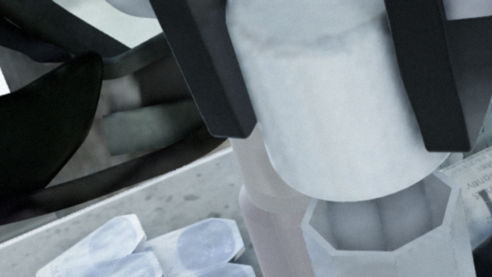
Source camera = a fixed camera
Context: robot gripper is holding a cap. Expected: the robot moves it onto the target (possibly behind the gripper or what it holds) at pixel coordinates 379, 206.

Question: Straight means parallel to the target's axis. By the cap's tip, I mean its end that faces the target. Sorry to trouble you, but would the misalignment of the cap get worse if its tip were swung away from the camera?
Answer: Yes

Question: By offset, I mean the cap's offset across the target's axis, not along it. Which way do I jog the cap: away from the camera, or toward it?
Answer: toward

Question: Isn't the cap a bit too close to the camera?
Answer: No

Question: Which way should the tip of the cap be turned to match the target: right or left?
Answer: Left

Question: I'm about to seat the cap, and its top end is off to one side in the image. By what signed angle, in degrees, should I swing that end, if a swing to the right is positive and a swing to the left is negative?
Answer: 2°

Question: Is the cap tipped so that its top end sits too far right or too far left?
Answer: left
